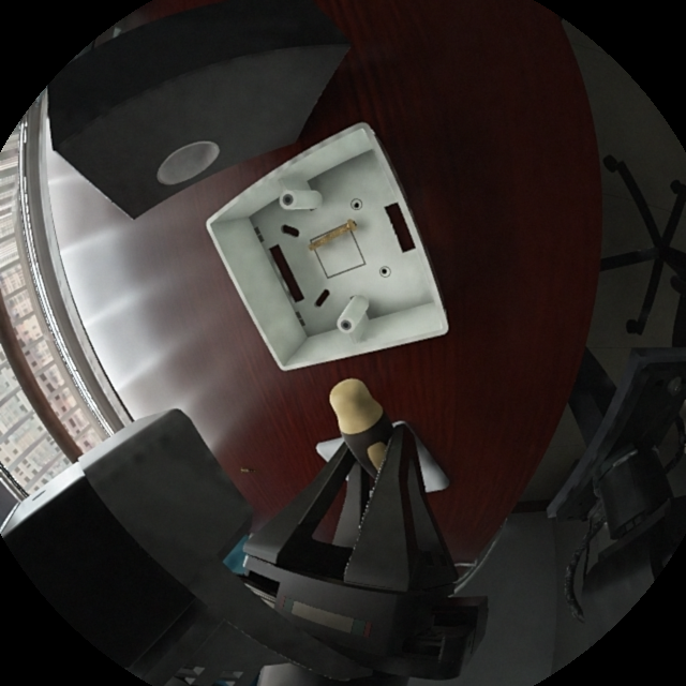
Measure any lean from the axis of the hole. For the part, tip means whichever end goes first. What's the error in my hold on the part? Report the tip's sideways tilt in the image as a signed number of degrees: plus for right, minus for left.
1.5°
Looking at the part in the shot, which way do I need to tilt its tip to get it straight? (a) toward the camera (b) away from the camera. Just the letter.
a
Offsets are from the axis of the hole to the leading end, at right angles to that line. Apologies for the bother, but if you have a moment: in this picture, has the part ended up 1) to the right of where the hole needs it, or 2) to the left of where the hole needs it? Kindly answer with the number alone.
1
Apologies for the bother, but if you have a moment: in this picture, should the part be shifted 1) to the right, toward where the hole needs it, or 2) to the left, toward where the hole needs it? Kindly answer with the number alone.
2
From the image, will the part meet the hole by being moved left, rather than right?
Yes
